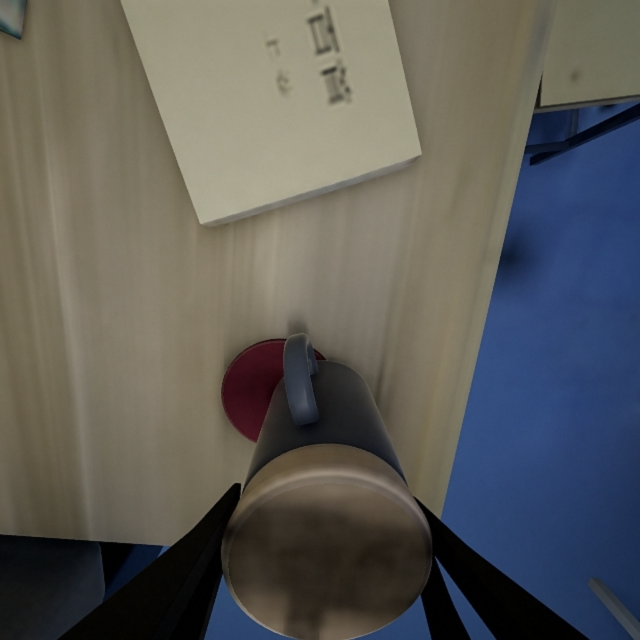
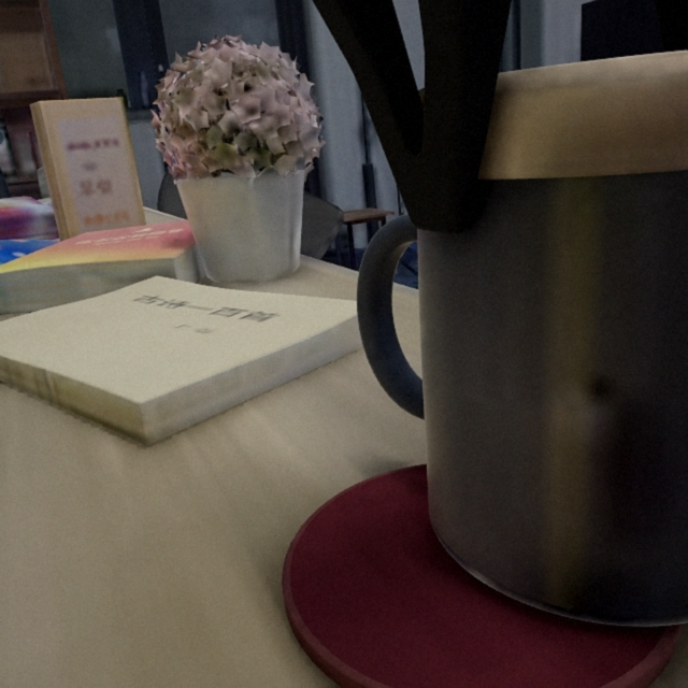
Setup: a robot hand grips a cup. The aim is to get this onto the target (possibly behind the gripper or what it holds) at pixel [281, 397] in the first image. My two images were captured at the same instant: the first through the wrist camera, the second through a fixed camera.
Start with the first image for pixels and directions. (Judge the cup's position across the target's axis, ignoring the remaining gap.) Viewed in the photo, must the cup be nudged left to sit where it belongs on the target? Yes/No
Yes
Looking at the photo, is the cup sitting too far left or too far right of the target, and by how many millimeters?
Too far right, 32.7 mm
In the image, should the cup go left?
Yes
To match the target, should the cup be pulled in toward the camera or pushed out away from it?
Pulled in
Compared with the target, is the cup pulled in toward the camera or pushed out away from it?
Pushed out
